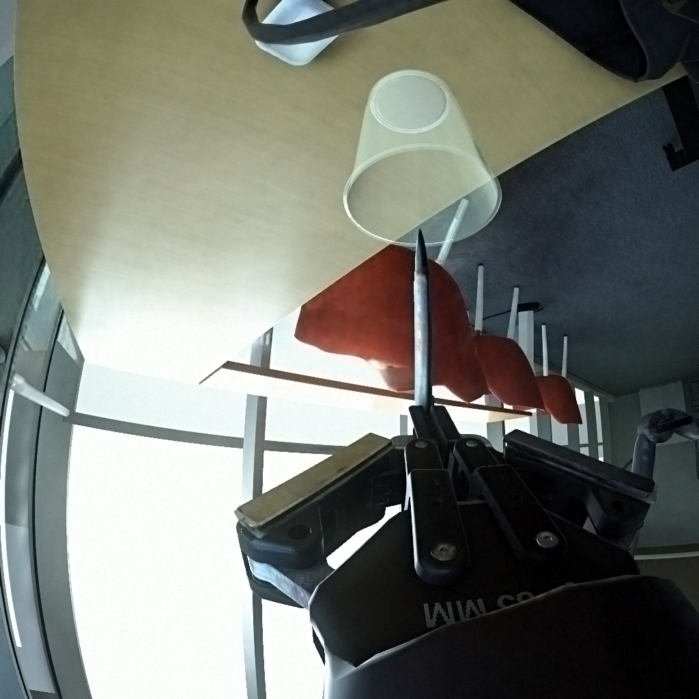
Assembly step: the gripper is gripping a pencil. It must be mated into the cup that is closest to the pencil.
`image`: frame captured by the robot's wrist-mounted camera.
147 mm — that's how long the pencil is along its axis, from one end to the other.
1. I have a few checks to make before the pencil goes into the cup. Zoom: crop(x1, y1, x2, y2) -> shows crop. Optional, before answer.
crop(270, 20, 590, 340)
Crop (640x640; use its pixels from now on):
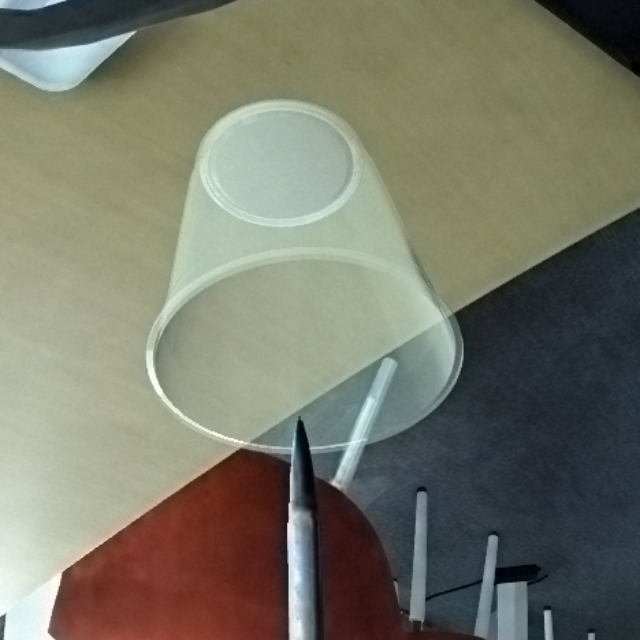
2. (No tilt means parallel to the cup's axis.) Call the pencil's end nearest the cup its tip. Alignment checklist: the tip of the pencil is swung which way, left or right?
right
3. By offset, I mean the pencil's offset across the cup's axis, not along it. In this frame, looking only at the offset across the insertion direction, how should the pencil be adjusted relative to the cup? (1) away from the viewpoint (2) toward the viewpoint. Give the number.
1
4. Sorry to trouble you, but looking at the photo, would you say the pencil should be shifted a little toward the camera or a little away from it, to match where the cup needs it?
away
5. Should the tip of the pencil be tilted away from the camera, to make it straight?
Yes
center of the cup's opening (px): [306, 368]
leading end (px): [299, 416]
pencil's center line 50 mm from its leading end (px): [305, 594]
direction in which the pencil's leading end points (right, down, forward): [0.02, -0.99, 0.10]
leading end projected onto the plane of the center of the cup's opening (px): [292, 356]
